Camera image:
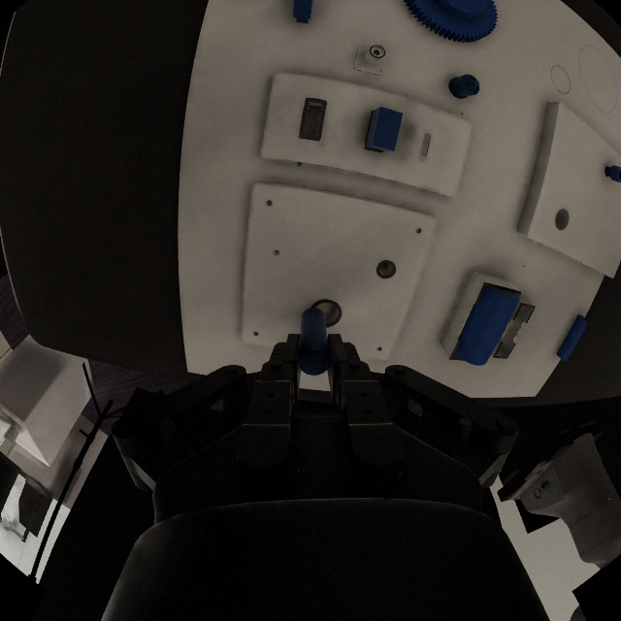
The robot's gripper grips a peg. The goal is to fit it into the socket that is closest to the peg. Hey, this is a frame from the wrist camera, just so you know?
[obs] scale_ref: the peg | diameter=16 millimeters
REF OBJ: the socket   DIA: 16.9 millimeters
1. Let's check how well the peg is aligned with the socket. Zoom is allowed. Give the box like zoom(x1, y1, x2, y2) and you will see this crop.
zoom(270, 290, 370, 390)
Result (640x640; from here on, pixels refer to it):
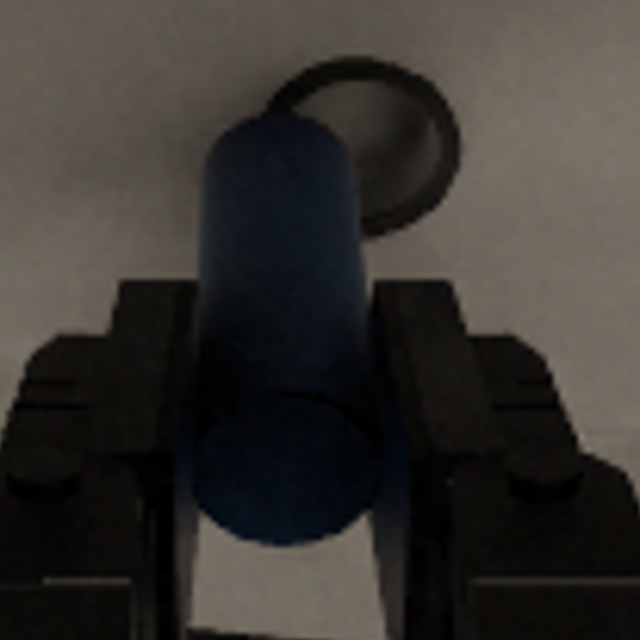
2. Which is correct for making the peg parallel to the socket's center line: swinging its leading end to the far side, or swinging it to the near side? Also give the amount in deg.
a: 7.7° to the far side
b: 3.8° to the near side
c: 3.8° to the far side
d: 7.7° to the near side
b
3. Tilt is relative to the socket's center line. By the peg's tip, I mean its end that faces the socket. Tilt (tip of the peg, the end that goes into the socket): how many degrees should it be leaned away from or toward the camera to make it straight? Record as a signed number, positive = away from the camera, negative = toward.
-3.8°
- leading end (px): [278, 179]
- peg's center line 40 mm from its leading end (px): [284, 402]
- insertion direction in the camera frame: [-0.01, -0.51, 0.86]
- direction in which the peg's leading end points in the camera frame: [0.00, -0.45, 0.89]
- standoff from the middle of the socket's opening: 1.3 mm
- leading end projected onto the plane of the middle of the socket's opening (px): [278, 172]
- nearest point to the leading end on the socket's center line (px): [358, 159]
